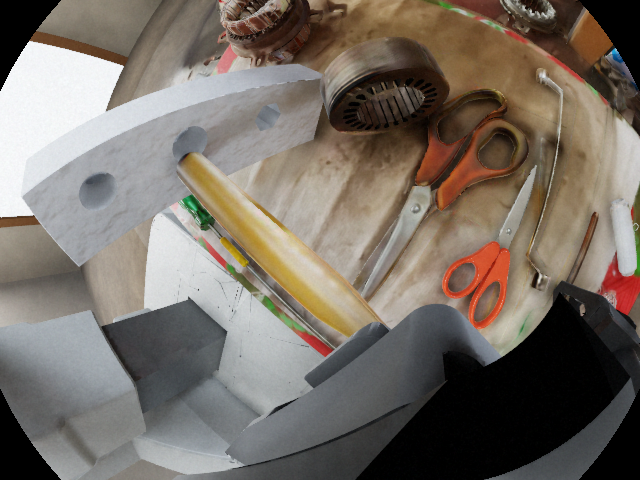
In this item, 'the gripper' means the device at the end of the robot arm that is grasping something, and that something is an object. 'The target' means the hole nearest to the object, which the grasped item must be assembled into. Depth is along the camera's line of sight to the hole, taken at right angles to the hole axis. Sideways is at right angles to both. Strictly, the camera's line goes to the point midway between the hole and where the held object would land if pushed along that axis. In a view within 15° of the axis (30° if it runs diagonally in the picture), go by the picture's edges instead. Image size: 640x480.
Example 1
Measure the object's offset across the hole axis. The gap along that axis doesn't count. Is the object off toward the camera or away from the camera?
away from the camera

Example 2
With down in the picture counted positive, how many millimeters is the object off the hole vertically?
9 mm
